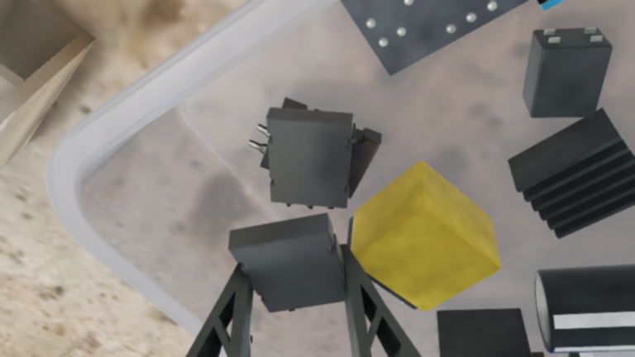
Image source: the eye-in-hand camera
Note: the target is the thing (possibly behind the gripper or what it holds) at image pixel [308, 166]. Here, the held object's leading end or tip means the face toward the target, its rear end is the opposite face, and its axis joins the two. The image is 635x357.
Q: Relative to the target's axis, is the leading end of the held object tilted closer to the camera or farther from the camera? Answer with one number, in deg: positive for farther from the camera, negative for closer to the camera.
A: -8
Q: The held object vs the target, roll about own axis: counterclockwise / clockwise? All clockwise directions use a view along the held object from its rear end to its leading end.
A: Counterclockwise
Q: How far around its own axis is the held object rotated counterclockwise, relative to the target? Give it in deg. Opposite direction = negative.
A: 14
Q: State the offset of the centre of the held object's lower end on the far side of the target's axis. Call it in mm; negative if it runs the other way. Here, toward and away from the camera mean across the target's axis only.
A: 5
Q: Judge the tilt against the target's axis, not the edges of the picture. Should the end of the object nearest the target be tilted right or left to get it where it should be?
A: right
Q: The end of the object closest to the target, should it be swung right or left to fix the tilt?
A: It should be swung right.
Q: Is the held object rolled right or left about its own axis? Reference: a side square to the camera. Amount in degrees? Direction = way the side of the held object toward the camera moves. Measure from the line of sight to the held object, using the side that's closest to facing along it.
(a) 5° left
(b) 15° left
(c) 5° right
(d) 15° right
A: b
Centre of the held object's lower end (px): (295,256)
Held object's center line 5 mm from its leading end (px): (296,277)
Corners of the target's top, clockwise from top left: (265,117), (352,123), (347,209), (270,203)
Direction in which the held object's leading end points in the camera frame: [-0.04, -0.73, 0.68]
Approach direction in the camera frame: [0.12, -0.61, 0.78]
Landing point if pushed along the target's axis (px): (310,184)
